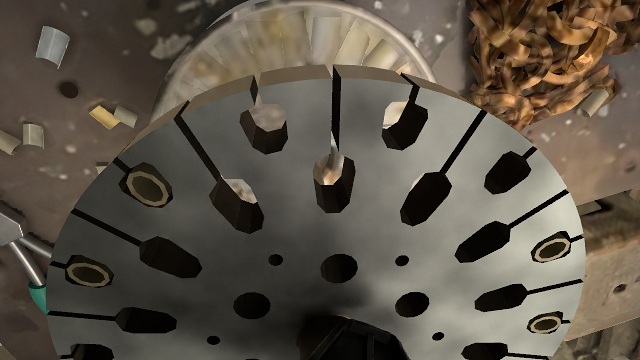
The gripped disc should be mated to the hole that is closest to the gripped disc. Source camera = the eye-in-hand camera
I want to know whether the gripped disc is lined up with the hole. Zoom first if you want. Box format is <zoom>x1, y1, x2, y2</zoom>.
<zoom>230, 110, 360, 240</zoom>
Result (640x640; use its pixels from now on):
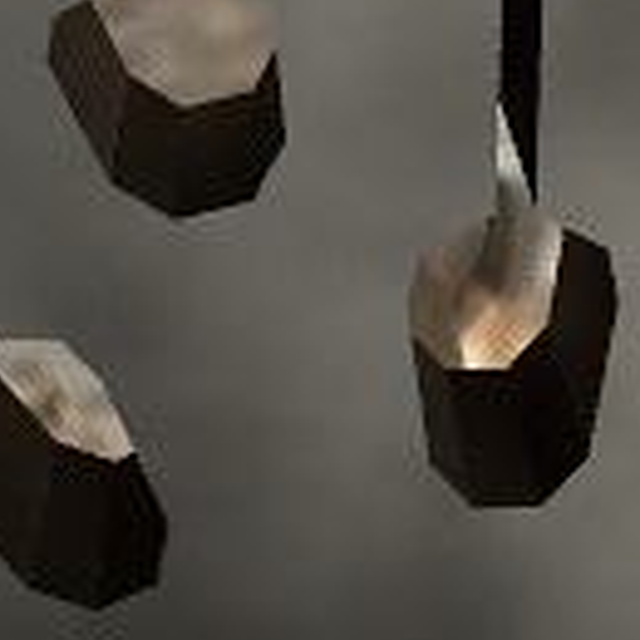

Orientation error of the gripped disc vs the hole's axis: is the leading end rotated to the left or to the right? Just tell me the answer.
Right

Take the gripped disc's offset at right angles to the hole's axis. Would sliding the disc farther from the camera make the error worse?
Yes

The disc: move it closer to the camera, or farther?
Closer

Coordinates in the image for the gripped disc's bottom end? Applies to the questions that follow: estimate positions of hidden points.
(379, 311)

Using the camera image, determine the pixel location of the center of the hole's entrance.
(374, 240)

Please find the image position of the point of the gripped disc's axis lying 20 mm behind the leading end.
(394, 420)

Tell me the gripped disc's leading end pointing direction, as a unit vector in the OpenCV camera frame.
[-0.09, -0.46, 0.88]

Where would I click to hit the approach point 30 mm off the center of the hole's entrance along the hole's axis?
(425, 392)

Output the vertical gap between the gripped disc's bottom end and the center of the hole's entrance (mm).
3.3

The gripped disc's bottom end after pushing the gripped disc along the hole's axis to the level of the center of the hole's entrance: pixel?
(375, 296)

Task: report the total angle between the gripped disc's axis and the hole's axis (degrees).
4
